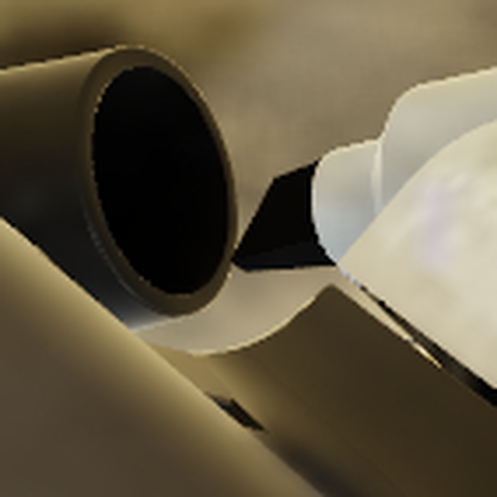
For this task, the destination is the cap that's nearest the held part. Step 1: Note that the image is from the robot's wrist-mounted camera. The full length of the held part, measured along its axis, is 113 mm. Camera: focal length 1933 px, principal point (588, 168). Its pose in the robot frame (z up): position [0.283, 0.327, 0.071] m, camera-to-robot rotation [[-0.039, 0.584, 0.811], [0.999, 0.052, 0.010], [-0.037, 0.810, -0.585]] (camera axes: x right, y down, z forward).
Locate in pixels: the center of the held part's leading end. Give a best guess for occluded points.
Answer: (240, 242)
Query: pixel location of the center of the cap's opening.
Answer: (164, 180)
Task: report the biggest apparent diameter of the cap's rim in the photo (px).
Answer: 233 px
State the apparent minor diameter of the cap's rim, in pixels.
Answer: 127 px
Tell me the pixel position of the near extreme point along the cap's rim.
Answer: (97, 193)
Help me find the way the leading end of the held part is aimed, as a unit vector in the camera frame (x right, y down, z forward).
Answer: [-0.91, 0.15, 0.40]
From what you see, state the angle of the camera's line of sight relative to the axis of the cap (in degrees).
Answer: 57.8°
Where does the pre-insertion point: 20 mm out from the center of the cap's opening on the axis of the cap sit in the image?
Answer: (485, 102)
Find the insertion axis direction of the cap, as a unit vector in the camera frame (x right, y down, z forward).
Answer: [-0.92, 0.21, 0.34]
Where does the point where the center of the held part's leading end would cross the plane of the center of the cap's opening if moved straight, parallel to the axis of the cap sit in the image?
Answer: (198, 251)
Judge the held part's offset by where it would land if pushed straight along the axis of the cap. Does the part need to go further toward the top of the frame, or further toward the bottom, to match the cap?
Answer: Further toward the top
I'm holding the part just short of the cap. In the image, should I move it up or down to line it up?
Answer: up
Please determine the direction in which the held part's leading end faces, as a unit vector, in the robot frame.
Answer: [0.45, -0.89, -0.08]
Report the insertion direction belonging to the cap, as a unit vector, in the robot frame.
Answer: [0.43, -0.90, 0.00]
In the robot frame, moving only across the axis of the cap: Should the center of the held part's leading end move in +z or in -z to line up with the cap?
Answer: -z
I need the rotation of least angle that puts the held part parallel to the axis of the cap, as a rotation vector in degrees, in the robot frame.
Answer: [-4, -2, -1]
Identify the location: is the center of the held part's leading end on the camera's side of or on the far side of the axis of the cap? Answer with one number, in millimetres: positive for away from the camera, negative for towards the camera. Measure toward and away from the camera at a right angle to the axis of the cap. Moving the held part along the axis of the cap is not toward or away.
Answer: 2
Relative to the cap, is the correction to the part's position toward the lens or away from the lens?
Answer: Toward the lens
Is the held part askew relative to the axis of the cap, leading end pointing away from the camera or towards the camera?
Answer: away
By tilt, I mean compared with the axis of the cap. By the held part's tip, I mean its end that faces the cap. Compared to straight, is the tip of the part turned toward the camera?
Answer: No
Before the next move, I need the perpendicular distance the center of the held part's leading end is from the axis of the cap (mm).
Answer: 5 mm
